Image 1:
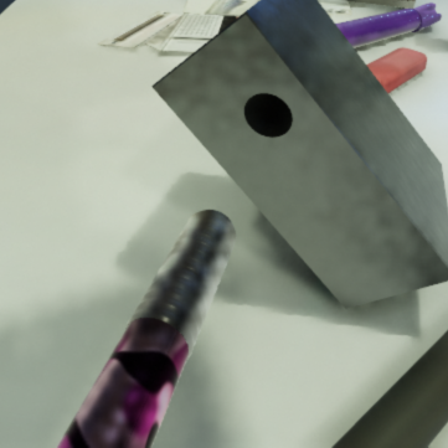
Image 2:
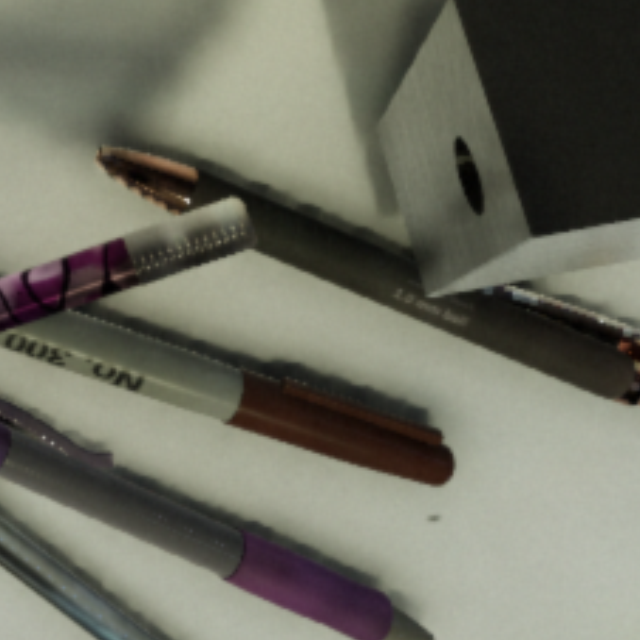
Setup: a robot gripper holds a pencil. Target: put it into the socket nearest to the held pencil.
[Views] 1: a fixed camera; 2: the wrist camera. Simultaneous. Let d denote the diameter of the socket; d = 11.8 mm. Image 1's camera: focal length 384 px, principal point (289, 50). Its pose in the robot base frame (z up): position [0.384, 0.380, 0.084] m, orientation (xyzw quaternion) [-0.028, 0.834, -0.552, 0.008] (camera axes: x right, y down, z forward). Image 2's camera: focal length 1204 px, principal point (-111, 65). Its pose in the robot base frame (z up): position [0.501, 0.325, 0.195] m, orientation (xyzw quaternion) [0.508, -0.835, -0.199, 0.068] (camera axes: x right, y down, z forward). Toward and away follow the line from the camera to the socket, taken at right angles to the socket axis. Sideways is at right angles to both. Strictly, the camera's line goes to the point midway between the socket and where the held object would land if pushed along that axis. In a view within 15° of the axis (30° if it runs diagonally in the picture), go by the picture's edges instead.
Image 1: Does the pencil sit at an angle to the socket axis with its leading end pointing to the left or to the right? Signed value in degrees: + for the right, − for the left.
-2

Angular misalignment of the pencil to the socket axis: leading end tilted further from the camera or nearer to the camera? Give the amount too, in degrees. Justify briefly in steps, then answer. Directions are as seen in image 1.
If it were straight, the pencil would be seen about 53° from end-on
It's seen about 46° from end-on
Its tail end leans 53 - 46 = 7° nearer to the camera, so its leading end points further from the camera
So: Further, 7 deg

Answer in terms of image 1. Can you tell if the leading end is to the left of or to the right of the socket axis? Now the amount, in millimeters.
Right, 1.7 mm

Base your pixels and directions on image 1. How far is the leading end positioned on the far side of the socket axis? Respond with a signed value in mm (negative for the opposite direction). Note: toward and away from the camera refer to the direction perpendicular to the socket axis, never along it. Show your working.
Image 1: leading end at (213, 228), socket at (267, 115)
Image 2: leading end at (248, 220), socket at (468, 176)
Let g be the gap along the axis, d the offset away from image 1's camera, and s the offset to the right in image 1
s ≈ 1.7 mm
In image 1 it looks 19.7 mm out along the axis: 0.6 g + 0.8 d - 0.01 s = 19.7
In image 2 it looks 31.2 mm out along the axis: 0.98 g + 0.12 d + 0.19 s = 31.2
Solving: g = 31.4 mm, d = 1.1 mm
So: +1.1
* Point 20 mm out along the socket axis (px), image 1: (234, 171)
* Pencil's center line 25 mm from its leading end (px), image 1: (124, 408)
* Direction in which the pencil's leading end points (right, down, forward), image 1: [0.17, -0.28, 0.94]
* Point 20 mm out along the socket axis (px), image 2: (327, 203)
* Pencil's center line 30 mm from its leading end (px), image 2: (61, 284)
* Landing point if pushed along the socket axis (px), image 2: (465, 177)
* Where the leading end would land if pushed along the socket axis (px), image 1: (272, 122)

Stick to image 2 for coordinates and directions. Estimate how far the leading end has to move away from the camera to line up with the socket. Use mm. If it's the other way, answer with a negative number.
-1.9

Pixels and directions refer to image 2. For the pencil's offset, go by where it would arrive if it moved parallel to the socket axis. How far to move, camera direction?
1.9 mm toward the camera.
